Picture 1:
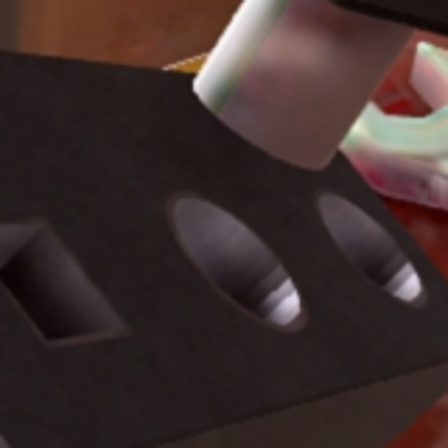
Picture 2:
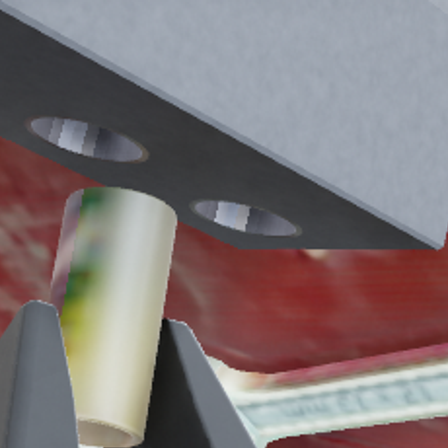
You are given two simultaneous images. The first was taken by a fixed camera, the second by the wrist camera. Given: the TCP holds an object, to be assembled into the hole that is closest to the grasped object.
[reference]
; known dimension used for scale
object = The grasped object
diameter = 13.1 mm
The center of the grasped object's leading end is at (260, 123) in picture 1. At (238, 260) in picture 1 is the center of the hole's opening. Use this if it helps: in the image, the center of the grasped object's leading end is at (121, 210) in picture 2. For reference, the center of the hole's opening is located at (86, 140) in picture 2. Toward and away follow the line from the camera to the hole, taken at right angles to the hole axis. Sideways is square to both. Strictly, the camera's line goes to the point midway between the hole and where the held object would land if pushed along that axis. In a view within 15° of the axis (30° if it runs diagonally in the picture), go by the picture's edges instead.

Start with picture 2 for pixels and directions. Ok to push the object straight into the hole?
No. Swing the object's rear end 4.8° left and 10.3° to the far side, pivoting on its leading end. Move the object 6 mm left and 5 mm to the far side. Then push it straight in.
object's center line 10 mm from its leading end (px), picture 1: (323, 26)
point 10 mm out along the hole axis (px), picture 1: (319, 181)
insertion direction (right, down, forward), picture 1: [-0.70, 0.64, 0.30]
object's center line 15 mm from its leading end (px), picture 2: (101, 330)
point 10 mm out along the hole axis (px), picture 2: (65, 217)
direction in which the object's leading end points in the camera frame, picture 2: [0.15, -0.94, 0.29]
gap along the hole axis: 8 mm
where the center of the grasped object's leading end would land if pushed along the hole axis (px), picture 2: (139, 142)
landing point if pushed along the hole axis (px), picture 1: (194, 190)
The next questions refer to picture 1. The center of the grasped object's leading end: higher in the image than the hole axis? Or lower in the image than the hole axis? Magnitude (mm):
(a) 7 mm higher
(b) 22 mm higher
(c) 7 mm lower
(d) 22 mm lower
a
